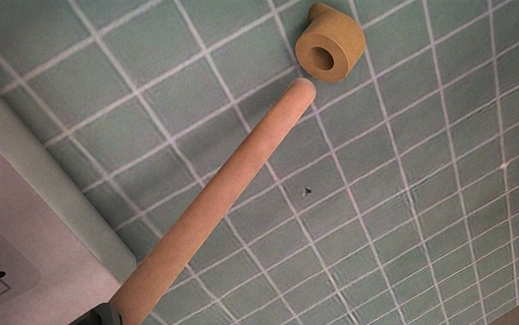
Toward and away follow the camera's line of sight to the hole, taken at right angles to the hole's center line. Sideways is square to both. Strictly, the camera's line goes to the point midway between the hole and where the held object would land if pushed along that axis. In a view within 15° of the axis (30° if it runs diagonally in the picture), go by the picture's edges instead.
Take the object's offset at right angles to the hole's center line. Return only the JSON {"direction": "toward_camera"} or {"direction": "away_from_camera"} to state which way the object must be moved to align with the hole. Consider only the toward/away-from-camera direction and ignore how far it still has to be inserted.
{"direction": "toward_camera"}

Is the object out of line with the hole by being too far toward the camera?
No

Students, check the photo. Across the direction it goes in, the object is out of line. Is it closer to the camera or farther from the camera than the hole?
Farther

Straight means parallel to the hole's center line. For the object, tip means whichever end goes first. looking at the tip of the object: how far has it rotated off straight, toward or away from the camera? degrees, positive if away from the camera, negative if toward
+5.5°
